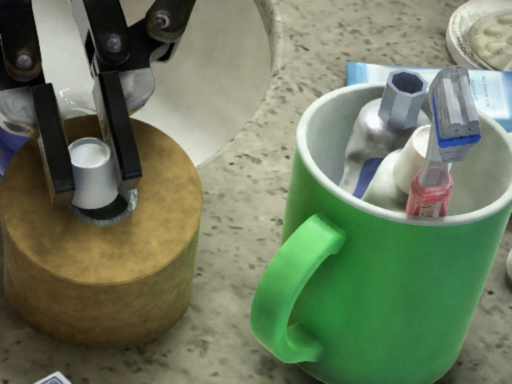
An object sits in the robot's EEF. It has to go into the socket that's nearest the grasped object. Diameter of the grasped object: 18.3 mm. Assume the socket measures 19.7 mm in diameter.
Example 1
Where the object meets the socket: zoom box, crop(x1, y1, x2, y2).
crop(20, 110, 180, 270)
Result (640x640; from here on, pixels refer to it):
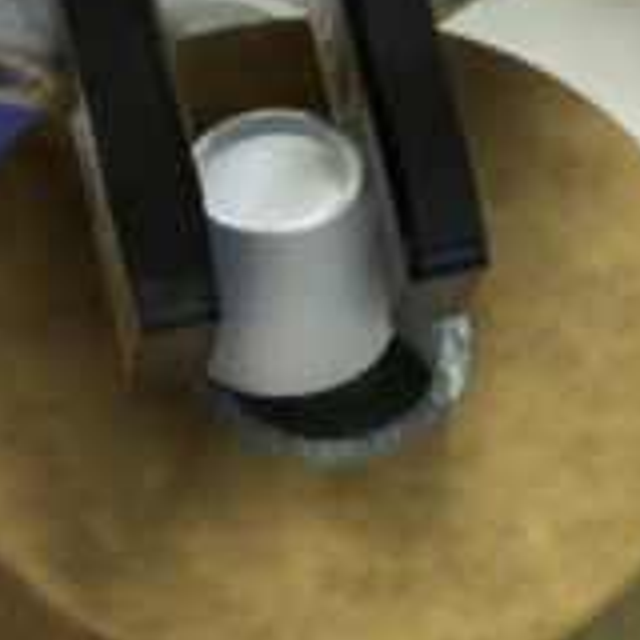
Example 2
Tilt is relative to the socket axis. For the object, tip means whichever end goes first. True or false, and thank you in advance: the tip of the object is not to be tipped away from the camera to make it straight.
False
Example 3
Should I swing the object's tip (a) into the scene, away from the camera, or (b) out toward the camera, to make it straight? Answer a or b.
a
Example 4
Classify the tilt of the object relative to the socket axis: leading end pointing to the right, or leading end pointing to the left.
Right
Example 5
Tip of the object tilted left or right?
Right
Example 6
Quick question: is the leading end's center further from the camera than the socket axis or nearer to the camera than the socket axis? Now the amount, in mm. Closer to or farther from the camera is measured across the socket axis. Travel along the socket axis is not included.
Nearer, 0.2 mm
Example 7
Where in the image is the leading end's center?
(287, 324)
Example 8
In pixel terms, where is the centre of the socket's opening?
(327, 341)
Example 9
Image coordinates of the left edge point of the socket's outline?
(211, 341)
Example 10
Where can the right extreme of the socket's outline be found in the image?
(443, 341)
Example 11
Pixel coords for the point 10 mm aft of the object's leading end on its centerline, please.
(281, 238)
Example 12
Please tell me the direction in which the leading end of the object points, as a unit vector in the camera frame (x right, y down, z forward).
[-0.03, 0.71, 0.70]
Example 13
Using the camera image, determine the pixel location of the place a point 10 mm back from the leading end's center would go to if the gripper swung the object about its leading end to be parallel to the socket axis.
(287, 260)
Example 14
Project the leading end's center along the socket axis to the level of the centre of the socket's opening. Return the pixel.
(288, 344)
